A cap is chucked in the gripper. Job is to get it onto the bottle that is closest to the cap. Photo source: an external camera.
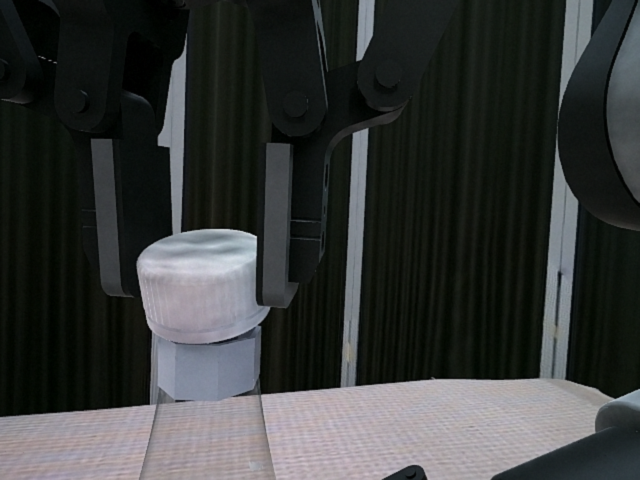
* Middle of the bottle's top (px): (212,330)
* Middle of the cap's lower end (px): (211,307)
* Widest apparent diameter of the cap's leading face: 125 px
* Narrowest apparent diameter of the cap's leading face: 62 px
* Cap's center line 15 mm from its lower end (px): (206,255)
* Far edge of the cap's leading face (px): (210,280)
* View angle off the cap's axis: 59°
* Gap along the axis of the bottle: 6.1 mm
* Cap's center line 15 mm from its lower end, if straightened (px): (213,250)
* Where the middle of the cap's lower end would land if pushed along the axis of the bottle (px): (210,329)

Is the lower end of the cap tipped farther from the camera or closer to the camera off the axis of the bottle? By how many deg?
Farther, 18°

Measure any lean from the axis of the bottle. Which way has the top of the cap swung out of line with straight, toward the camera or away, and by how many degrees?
Toward the camera, 18°

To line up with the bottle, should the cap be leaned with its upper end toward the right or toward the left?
Its upper end should be leaned toward the right.

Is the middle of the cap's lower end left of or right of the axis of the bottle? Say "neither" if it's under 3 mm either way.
neither
